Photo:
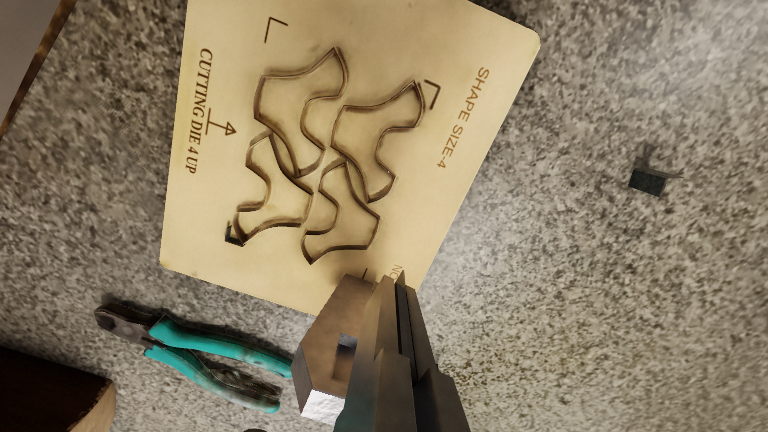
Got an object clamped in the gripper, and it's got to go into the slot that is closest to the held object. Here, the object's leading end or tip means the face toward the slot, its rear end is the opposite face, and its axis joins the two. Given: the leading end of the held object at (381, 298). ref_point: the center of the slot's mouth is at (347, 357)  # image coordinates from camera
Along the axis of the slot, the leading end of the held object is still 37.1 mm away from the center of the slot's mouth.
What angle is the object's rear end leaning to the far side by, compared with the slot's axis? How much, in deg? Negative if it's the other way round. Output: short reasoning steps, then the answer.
If it were straight, the object would be seen about 55° from end-on
It's seen about 68° from end-on
Its rear end leans 68 - 55 = 13° to the far side, so its leading end points to the near side
Answer: 13
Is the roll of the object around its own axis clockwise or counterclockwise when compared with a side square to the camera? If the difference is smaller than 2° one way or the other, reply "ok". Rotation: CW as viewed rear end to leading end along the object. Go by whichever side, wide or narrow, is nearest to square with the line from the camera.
Counterclockwise
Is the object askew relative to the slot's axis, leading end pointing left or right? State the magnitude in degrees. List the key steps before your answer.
Leading end at (381, 298)
10 mm back along its center line: (393, 278)
If it were straight, that would be at (390, 279)
The difference has a component of 2.1 px right
At about 2.47 px/mm, that's 2.1 / 2.47 = 0.9 mm
Its rear end leans asin(0.9 / 10) = 5° that way, so its leading end points left
Answer: Left, 5°
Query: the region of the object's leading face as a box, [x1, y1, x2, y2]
[368, 282, 391, 318]
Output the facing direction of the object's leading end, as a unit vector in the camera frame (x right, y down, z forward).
[-0.49, 0.86, 0.15]
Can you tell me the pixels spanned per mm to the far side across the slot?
1.7
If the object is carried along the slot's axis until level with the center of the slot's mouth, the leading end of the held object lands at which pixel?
(351, 360)
